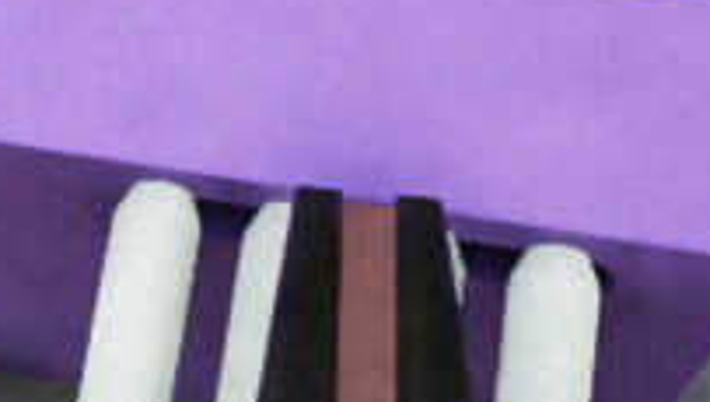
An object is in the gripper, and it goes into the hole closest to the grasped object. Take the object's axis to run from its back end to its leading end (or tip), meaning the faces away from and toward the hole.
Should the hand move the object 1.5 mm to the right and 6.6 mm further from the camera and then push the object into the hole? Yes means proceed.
No. Swing the object's back end 3° nearer to the camera, pivoting on its leading end. Then make that move, and slide it straight in.
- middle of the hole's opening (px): [369, 244]
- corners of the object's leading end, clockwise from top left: [125, 174], [602, 250], [588, 272], [127, 198]
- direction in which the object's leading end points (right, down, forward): [0.19, -0.91, 0.36]
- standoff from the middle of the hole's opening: 0.6 mm
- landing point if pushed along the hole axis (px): [358, 217]
